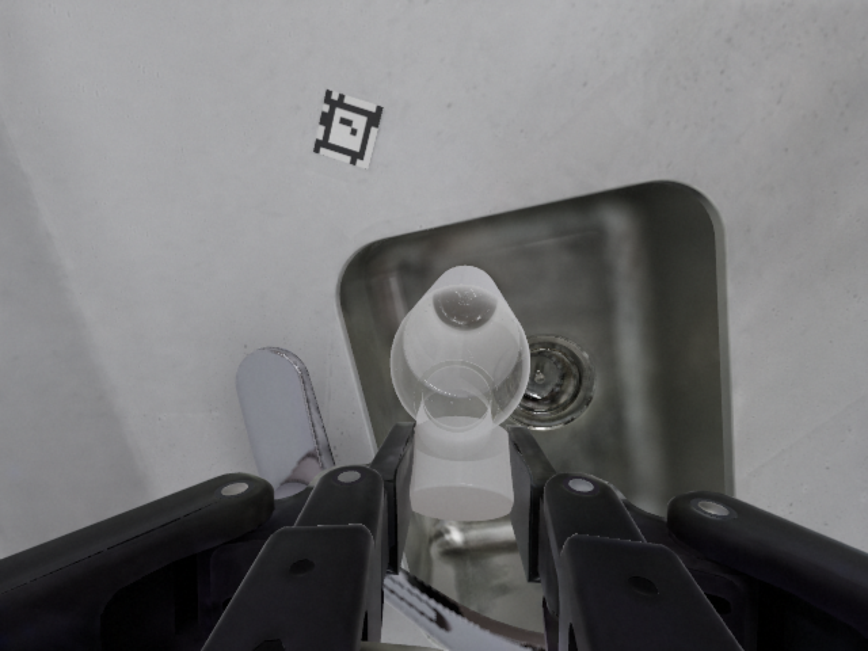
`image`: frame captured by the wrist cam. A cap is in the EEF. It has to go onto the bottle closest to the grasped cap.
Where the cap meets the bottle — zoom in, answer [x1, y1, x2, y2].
[340, 320, 590, 570]
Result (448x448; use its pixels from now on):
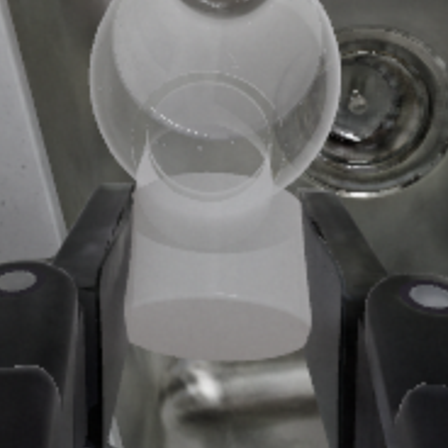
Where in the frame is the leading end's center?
[213, 217]
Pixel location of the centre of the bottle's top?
[207, 147]
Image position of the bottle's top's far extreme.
[203, 217]
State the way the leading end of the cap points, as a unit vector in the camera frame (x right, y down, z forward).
[0.06, -0.73, 0.68]
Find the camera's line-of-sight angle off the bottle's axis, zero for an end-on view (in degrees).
25
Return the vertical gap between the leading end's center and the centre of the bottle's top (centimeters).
3.26
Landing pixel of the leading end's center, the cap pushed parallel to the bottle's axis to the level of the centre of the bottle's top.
[217, 135]
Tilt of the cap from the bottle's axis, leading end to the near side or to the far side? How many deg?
34° to the near side
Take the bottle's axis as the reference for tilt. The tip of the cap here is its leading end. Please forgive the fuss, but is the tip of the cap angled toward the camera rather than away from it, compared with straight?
Yes
